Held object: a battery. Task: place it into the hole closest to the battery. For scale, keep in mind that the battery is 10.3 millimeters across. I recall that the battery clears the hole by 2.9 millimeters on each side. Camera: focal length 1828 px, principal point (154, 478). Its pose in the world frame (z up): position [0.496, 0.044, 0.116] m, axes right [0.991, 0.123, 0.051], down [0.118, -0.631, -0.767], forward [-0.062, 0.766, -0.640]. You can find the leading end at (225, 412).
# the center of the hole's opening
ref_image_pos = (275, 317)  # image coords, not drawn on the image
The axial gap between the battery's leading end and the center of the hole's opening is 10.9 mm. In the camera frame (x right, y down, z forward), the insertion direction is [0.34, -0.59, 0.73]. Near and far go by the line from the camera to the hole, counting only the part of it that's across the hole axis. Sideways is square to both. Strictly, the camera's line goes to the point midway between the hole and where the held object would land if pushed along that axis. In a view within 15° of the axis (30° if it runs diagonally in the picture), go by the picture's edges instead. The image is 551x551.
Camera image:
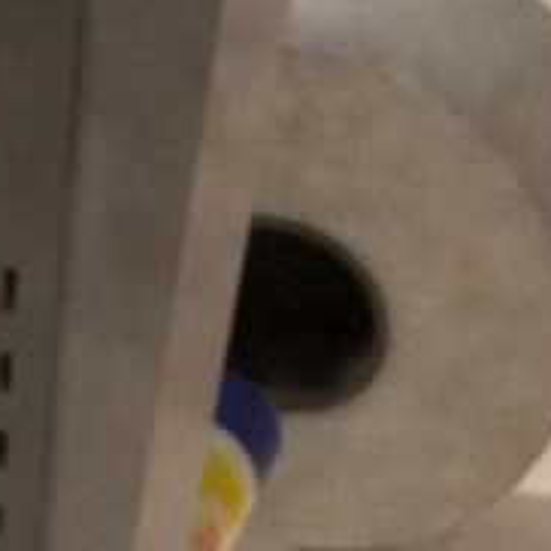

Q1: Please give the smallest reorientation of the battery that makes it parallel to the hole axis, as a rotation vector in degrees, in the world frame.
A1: [4, -1, 0]
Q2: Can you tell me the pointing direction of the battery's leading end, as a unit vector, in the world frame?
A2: [0.22, 0.97, -0.08]
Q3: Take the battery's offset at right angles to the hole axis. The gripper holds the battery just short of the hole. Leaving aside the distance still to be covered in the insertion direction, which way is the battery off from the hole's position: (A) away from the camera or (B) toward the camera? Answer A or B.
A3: A
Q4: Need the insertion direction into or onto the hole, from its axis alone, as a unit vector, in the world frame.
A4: [0.22, 0.98, 0.00]
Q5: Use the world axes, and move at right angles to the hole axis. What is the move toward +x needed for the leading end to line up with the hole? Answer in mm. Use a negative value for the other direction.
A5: 0.5
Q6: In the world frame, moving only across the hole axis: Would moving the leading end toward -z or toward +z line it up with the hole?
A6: +z
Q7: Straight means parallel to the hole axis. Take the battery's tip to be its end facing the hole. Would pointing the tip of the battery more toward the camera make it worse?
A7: No
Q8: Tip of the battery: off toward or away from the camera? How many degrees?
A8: Away, 4°
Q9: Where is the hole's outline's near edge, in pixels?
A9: (316, 242)
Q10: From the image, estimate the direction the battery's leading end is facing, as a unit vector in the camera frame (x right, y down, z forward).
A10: [0.34, -0.53, 0.78]
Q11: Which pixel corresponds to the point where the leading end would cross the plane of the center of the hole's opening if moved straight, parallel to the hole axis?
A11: (267, 336)
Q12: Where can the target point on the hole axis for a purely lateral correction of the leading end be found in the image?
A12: (233, 394)
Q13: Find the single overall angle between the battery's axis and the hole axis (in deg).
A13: 5
